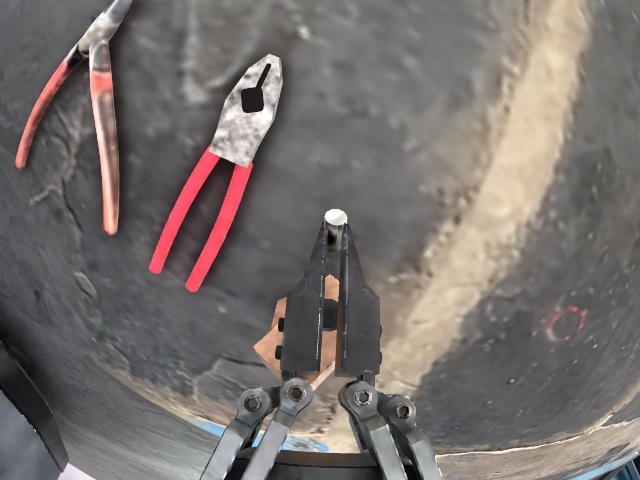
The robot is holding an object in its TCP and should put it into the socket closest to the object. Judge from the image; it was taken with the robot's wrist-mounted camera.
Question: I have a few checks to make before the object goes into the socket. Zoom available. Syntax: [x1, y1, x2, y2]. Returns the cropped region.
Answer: [230, 180, 410, 360]
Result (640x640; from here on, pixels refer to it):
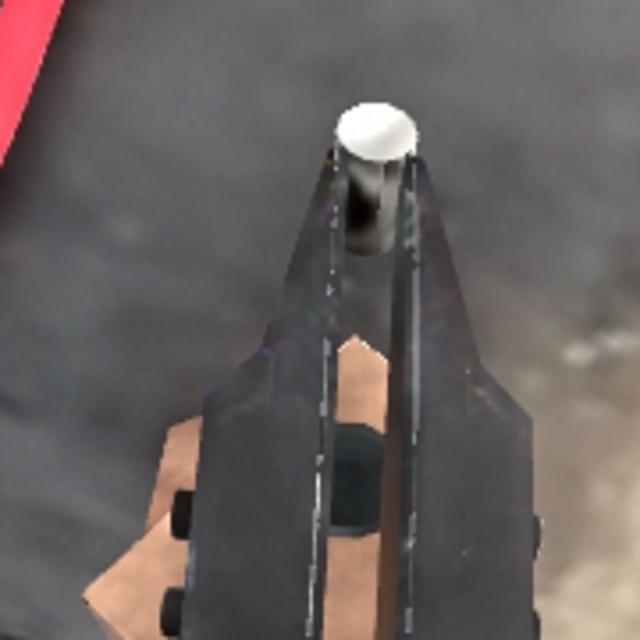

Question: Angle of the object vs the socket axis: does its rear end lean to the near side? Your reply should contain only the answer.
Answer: No

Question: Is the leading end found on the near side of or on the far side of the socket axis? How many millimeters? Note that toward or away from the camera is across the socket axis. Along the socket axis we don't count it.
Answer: Far side, 20 mm
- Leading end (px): (364, 227)
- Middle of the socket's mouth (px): (347, 478)
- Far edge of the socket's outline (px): (353, 431)
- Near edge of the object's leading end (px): (361, 256)
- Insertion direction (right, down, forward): [-0.03, 0.59, 0.81]
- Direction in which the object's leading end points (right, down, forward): [-0.05, 0.63, 0.78]
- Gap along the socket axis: 33 mm
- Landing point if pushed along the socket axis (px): (351, 353)
